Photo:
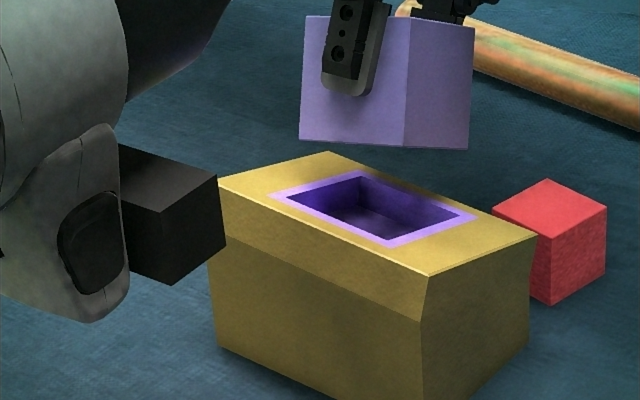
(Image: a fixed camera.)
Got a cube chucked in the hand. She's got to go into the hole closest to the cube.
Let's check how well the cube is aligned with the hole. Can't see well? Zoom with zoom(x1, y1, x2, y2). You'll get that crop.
zoom(160, 0, 490, 330)
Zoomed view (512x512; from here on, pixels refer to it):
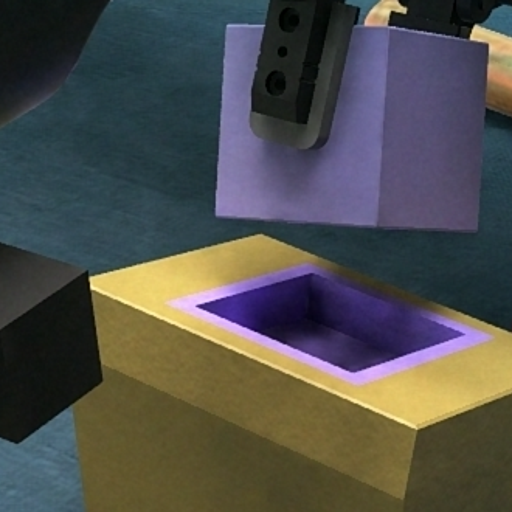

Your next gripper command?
Swing the cube's back end 7° right and 17° towards the camera, pivoting on its leading end. Move the cube 18.6 mm towards the camera. Then push it straight in.

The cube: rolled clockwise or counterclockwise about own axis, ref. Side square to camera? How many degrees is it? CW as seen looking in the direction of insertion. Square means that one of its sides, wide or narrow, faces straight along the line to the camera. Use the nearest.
33° clockwise
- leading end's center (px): (347, 225)
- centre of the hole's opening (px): (331, 320)
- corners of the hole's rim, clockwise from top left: (193, 305), (312, 272), (466, 334), (353, 373)
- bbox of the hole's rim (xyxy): [193, 272, 466, 373]
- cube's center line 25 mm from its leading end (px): (353, 129)

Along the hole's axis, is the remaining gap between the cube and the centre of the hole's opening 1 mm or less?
no
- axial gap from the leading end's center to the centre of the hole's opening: 20.1 mm
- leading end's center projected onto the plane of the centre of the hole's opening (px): (334, 296)
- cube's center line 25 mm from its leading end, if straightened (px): (363, 134)
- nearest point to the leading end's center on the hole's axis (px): (344, 246)
